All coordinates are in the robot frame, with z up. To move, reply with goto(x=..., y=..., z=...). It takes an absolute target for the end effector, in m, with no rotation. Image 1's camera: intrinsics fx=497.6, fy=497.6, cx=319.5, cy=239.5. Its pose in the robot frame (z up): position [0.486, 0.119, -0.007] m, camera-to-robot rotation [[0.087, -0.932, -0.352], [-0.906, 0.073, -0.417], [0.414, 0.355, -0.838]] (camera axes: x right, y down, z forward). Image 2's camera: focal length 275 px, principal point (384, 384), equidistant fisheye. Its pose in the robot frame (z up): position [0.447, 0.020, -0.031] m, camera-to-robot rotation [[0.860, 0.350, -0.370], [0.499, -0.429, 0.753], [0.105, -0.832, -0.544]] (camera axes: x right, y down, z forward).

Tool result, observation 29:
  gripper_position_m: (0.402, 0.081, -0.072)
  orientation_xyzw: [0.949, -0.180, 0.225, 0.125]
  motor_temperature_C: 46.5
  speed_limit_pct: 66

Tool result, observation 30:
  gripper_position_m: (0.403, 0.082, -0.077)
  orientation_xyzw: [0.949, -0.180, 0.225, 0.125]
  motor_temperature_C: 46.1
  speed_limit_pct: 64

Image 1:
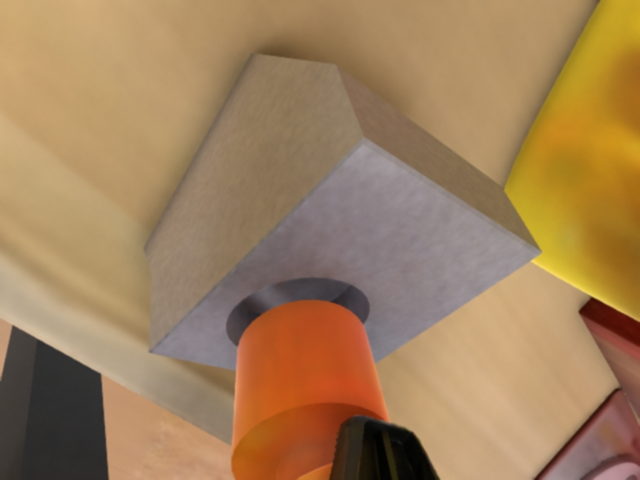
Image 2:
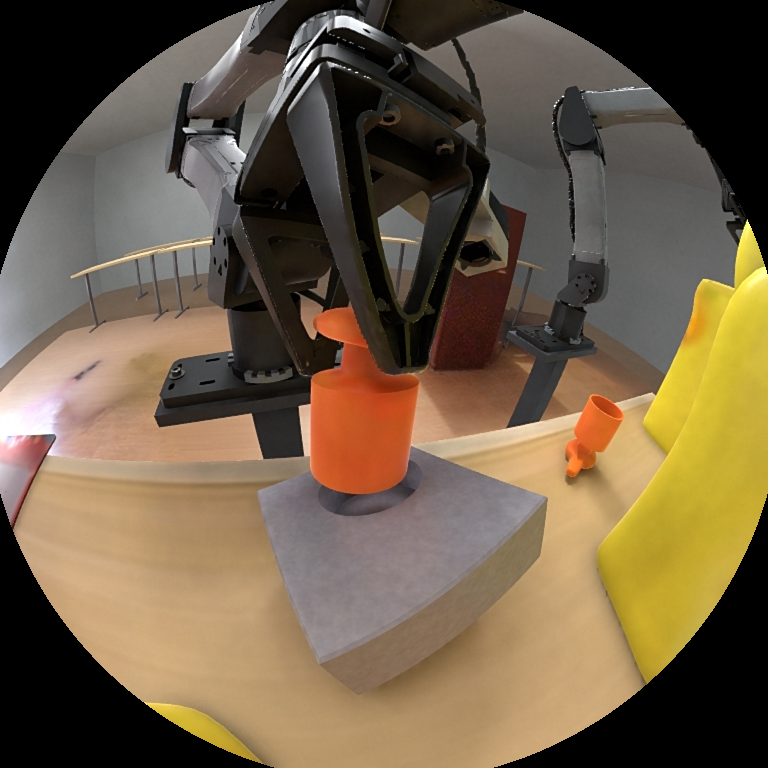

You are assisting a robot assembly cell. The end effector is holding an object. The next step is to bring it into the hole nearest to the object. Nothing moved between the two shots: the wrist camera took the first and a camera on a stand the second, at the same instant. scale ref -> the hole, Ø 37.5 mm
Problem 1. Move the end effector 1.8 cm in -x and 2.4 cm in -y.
goto(x=0.385, y=0.058, z=-0.077)
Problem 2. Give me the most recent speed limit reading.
64%
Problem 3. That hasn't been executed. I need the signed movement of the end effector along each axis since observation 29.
(0.001, 0.001, -0.005)
